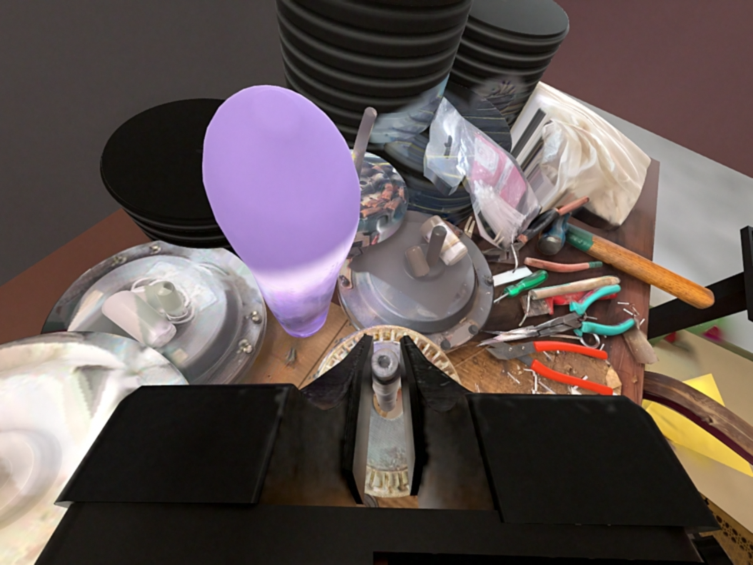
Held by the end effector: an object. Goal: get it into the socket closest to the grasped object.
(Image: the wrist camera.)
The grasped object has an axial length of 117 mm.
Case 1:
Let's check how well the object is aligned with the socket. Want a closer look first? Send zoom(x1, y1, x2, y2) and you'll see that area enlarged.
zoom(340, 340, 440, 440)
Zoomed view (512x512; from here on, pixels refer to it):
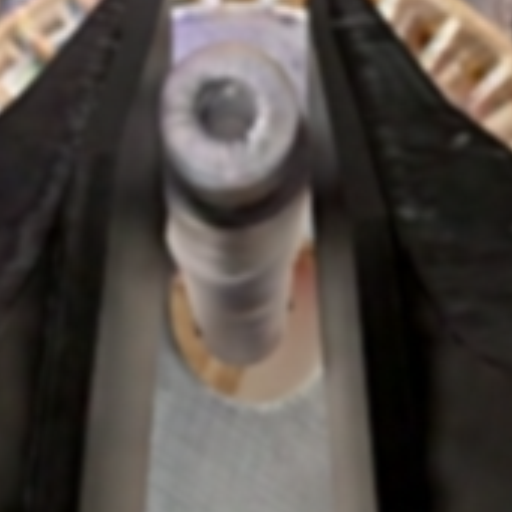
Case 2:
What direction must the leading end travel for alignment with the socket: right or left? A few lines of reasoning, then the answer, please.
Leading end at (240, 317), socket at (257, 307)
Gap along the axis ≈ 4.2 mm
Pushed straight in, it lands at (236, 320)
Its miss has a component of 22.1 px left
Scale that way ≈ 6.31 px/mm
Offset = 22.1 / 6.31 = 3.5 mm
=> Right
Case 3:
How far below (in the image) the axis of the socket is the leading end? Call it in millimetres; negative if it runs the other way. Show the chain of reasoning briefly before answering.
Leading end at (240, 317), socket at (257, 307)
Gap along the axis ≈ 4.2 mm
Pushed straight in, it lands at (236, 320)
Its miss has a component of 13.0 px down in the image
Scale that way ≈ 6.89 px/mm
Offset = 13.0 / 6.89 = 1.9 mm
=> 1.9
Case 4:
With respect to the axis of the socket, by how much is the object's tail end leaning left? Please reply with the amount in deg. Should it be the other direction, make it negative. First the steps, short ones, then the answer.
Leading end at (240, 317)
50 mm back along its center line: (236, 256)
If it were straight, that would be at (309, 278)
The difference has a component of 70.6 px left
At about 7.93 px/mm, that's 70.6 / 7.93 = 8.9 mm
Its tail end leans asin(8.9 / 50) = 10° that way, so its leading end points right
=> 10
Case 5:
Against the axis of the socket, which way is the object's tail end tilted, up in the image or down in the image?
Up
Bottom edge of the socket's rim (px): (259, 404)
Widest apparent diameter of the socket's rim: 188 px
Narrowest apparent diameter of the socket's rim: 171 px
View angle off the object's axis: 8°
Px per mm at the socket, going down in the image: 6.9
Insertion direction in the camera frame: [-0.14, 0.46, 0.88]
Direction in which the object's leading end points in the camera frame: [0.04, 0.51, 0.86]
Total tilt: 11°
